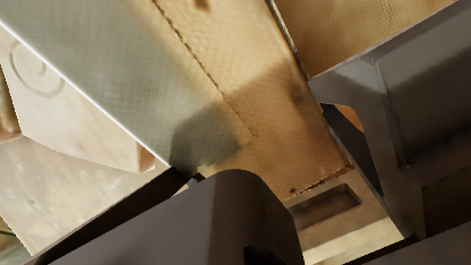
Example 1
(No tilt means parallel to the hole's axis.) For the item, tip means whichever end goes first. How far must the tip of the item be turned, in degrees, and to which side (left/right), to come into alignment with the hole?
8.8 degrees, left

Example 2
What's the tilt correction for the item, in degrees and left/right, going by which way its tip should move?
8.8° left

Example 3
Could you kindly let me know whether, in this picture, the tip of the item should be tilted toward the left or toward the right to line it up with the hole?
The tip should be tilted toward the left.

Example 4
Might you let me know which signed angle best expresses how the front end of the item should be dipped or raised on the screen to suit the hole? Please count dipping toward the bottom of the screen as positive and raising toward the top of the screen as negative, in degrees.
-8.4°

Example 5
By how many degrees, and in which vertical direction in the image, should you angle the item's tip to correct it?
8.4° up
